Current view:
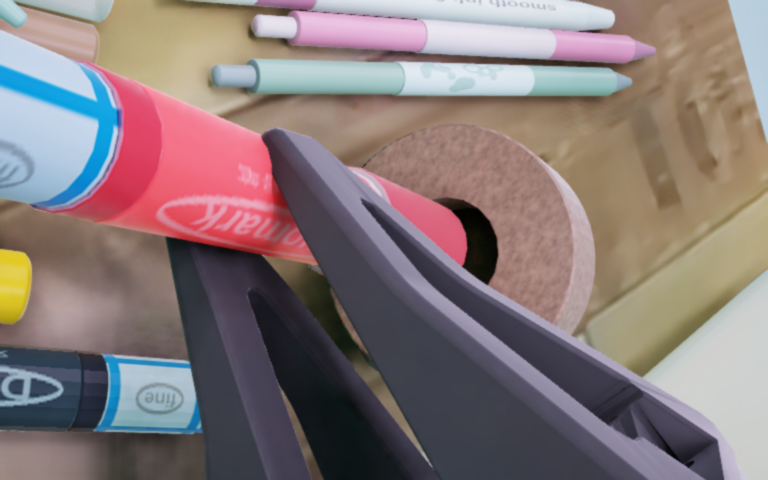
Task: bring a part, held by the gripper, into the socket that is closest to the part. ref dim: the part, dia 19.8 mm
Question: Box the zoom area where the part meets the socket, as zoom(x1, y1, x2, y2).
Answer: zoom(360, 130, 580, 350)
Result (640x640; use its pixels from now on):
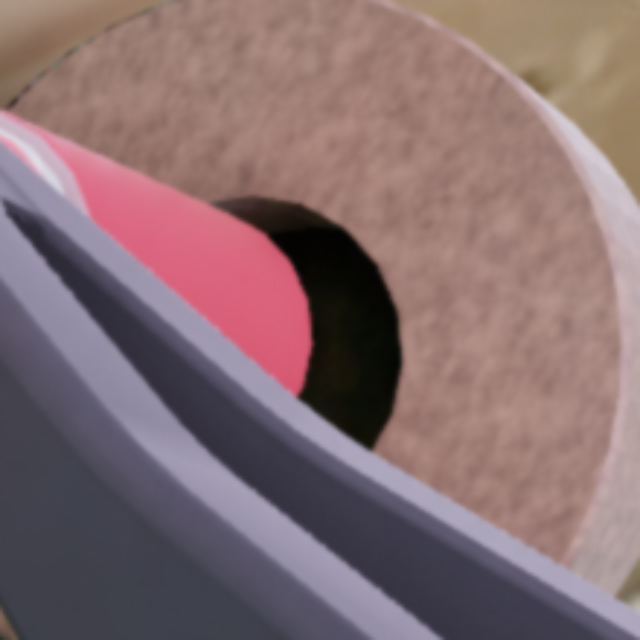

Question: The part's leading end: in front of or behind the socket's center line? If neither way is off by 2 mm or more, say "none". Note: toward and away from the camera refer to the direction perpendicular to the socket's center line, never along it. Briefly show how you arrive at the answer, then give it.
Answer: Leading end at (188, 341), socket at (243, 358)
Gap along the axis ≈ 2.3 mm
Pushed straight in, it lands at (199, 344)
Its miss has a component of 46.0 px away from the viewer
Scale that way ≈ 12.32 px/mm
Offset = 46.0 / 12.32 = 3.7 mm
=> Behind

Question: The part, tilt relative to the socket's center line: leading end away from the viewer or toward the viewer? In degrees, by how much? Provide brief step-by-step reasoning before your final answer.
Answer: If it were straight, the part would be seen about 22° from end-on
It's seen about 21° from end-on
Its tail end leans 22 - 21 = 1° toward the viewer, so its leading end points away from the viewer
=> Away, 1 degree

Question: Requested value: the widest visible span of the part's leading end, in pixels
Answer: 262 px

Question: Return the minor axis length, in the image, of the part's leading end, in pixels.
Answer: 244 px

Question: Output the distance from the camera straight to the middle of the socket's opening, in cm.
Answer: 20.0 cm

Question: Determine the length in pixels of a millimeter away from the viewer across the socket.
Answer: 12.4

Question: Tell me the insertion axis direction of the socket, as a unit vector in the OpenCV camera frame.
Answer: [0.40, 0.12, 0.91]
